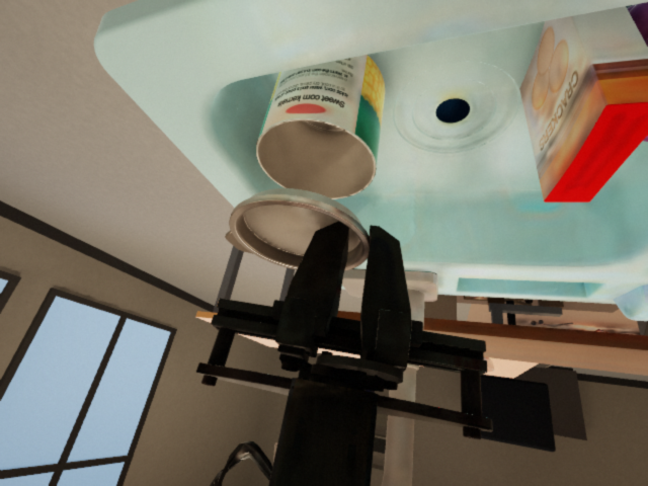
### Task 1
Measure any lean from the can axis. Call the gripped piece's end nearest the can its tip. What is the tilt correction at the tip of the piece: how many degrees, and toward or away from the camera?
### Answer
3° toward the camera
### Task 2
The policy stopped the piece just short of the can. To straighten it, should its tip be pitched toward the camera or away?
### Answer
Its tip should be pitched toward the camera.
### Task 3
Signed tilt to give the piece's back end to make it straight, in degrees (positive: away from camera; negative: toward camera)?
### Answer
+3°
